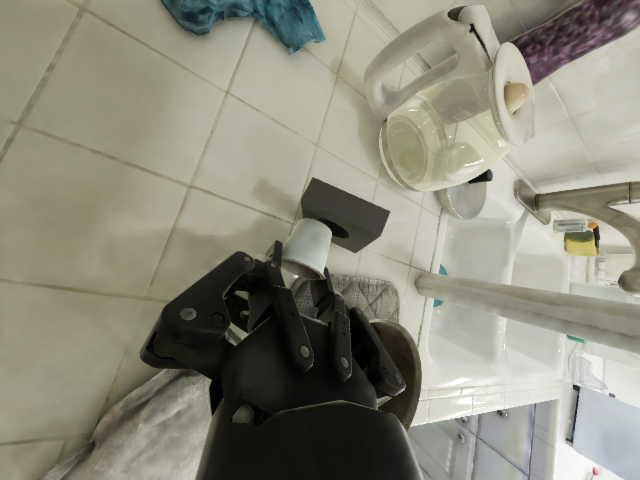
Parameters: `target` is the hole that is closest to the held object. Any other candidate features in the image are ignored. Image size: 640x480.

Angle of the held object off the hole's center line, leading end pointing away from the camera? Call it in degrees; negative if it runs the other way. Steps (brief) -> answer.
If it were straight, the held object would be seen about 75° from end-on
It's seen about 63° from end-on
Its tail end leans 75 - 63 = 12° closer to the camera, so its leading end points farther from the camera
So: 12
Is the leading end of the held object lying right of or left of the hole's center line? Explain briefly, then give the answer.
Leading end at [315, 228], hole at [330, 228]
Gap along the axis ≈ 7.2 mm
Pushed straight in, it lands at [318, 222]
Its miss has a component of 13.6 px left
Scale that way ≈ 1.0 px/mm
Offset = 13.6 / 1.0 = 13.6 mm
So: Left
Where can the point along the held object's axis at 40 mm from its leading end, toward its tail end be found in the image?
[300, 265]
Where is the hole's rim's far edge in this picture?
[327, 233]
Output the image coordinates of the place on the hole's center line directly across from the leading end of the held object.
[327, 234]
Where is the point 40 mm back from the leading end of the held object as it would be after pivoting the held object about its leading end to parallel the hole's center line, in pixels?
[297, 265]
